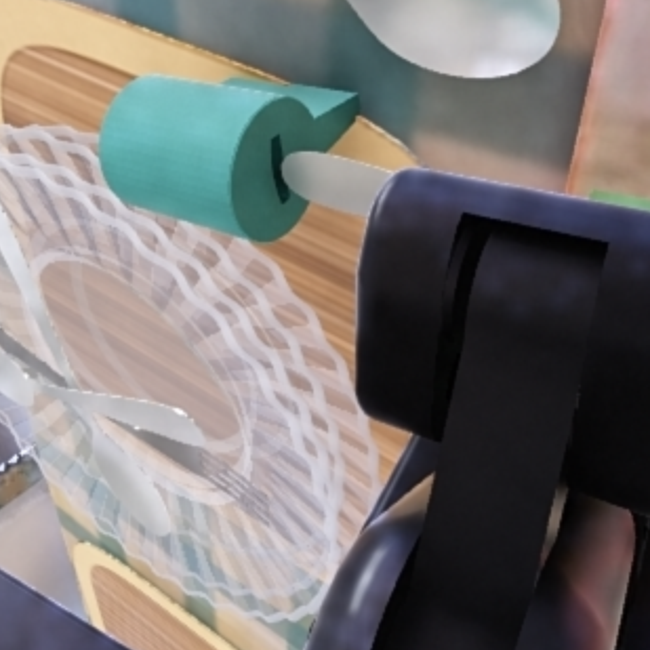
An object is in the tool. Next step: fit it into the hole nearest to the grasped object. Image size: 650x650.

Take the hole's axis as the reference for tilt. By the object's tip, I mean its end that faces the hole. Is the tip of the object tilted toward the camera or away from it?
toward
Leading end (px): (282,171)
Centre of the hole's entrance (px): (279,171)
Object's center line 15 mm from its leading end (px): (334,183)
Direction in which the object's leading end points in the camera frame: [-0.87, -0.21, 0.44]
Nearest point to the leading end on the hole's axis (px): (288,173)
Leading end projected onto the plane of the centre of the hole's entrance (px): (272,168)
